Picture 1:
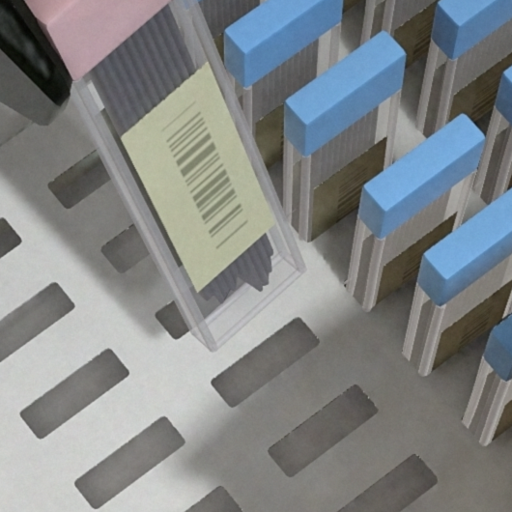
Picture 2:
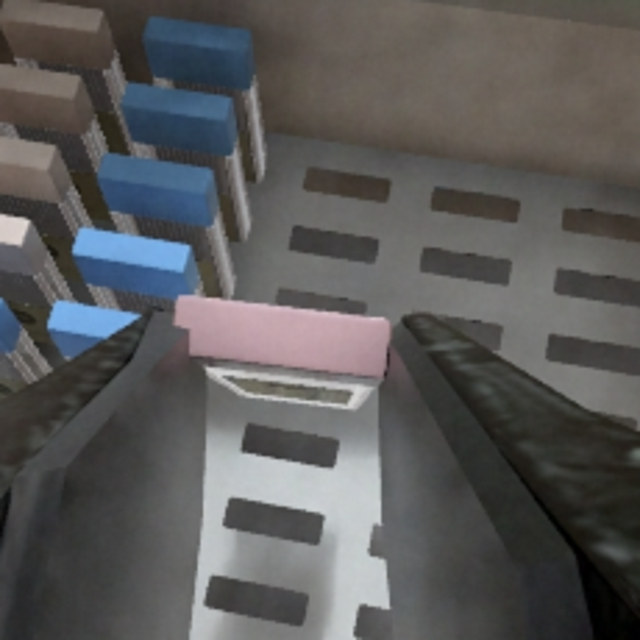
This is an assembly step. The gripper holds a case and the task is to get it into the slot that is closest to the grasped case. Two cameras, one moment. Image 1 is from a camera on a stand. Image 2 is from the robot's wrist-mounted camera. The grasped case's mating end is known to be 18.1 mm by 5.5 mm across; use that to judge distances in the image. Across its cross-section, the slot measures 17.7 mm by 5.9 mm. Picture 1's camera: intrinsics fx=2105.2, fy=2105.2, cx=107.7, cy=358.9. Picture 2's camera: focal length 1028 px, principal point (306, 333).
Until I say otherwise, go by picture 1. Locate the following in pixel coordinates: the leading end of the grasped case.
(249, 302)
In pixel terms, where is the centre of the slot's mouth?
(265, 362)
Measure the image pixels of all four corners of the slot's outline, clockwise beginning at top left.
(207, 381), (298, 314), (322, 342), (231, 410)
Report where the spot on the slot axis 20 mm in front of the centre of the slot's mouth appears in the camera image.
(266, 315)
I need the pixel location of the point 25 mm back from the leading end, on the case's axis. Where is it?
(204, 204)
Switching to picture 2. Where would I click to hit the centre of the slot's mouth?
(290, 445)
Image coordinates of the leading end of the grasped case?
(301, 386)
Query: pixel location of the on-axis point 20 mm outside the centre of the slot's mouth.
(283, 409)
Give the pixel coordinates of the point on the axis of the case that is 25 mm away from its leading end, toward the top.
(297, 375)
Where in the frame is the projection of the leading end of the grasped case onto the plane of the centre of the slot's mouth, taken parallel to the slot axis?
(308, 447)
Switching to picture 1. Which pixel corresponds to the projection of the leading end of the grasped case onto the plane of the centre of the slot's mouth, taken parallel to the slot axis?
(249, 376)
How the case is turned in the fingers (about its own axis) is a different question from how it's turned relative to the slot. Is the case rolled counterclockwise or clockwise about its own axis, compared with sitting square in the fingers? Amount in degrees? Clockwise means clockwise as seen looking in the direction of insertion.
6.7 degrees clockwise
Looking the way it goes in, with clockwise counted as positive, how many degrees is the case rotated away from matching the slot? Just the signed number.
-4.1
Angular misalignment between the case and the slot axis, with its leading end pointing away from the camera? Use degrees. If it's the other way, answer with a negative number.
-10.5
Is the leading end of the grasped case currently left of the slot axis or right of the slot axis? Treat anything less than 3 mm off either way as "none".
none
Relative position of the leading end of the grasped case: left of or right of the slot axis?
left
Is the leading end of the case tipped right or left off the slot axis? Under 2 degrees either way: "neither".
right
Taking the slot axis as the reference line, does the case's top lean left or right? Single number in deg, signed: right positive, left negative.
-13.9
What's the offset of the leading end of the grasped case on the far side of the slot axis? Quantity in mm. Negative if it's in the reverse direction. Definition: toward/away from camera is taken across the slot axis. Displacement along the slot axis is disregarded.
-2.4
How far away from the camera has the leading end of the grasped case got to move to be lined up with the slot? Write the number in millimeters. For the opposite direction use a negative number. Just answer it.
2.4
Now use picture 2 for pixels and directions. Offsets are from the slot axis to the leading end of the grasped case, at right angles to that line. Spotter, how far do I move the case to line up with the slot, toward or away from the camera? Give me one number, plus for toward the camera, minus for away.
-0.7 mm
